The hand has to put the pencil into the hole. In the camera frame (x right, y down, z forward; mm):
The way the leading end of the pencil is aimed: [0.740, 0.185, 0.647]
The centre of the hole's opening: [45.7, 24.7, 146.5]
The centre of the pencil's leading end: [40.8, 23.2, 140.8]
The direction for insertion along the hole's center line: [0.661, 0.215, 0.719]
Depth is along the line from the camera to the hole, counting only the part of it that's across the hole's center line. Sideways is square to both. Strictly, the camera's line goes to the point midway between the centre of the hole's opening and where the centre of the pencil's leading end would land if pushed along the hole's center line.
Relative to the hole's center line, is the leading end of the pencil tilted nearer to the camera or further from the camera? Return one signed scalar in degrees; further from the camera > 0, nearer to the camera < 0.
-6

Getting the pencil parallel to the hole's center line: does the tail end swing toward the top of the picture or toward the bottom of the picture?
Up

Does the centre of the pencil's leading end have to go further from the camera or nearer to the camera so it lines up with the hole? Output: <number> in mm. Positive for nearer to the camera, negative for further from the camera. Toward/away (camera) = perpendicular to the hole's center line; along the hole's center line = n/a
-0.3
